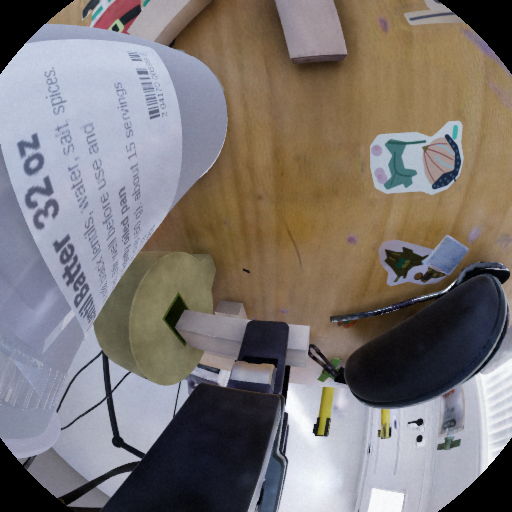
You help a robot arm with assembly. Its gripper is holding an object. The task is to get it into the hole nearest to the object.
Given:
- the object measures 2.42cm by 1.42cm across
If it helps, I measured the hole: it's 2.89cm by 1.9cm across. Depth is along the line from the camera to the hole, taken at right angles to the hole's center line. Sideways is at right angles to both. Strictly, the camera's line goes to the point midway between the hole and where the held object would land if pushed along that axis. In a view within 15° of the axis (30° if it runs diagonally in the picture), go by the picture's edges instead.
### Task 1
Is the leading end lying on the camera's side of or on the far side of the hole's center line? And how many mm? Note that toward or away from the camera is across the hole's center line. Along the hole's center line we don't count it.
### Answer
3.9 mm to the far side

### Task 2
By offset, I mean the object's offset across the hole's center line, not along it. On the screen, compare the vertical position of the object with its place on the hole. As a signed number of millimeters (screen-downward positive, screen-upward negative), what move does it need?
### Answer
-4.5 mm
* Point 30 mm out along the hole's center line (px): (223, 328)
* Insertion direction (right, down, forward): [-0.96, -0.02, 0.30]
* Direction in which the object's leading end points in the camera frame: [-0.95, -0.03, 0.30]
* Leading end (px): (187, 328)
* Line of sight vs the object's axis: 56.4 deg
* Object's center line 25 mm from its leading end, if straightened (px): (221, 335)

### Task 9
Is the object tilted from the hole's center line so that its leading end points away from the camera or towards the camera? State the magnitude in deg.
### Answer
0.2 deg away

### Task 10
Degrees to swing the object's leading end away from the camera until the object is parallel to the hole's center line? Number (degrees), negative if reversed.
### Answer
-0.2
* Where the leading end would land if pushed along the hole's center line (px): (183, 328)
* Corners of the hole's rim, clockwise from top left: (178, 295), (195, 321), (184, 344), (164, 319)

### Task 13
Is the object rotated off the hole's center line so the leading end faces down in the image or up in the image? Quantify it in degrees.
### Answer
0.6 deg up

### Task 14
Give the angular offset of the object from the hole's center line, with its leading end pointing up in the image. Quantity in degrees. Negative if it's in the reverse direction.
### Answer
0.6
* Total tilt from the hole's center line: 0.6 deg
